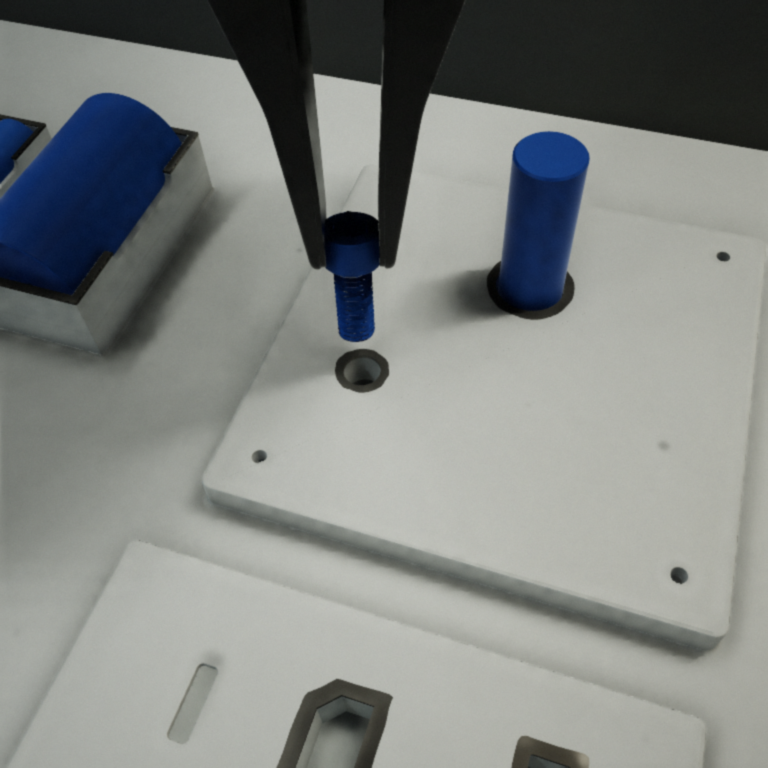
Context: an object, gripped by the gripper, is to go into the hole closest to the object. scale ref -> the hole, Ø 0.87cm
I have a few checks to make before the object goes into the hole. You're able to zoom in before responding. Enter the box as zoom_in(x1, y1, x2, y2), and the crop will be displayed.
zoom_in(250, 230, 460, 440)
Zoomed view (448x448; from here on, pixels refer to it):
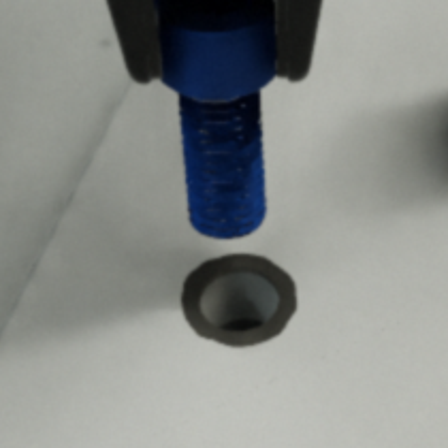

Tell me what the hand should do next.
Tilt the object's back end 2 degrees left and 11 degrees towards the camera, pivoting on its lower end. Move the object 4.4 mm towards the camera. Then guide it straight in.

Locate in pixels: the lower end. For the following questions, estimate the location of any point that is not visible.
(227, 217)

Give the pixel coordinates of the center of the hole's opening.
(238, 298)

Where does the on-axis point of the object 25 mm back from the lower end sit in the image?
(217, 21)

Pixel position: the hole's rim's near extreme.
(242, 331)

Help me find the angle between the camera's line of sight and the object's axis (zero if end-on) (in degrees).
50 degrees

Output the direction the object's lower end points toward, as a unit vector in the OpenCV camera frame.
[0.02, 0.72, 0.69]

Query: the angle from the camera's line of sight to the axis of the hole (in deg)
37 degrees

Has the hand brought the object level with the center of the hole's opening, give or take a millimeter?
No

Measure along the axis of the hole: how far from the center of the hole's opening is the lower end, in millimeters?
8.9 mm

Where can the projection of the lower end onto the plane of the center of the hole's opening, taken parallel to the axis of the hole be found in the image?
(232, 267)

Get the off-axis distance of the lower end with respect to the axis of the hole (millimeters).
4.4 mm
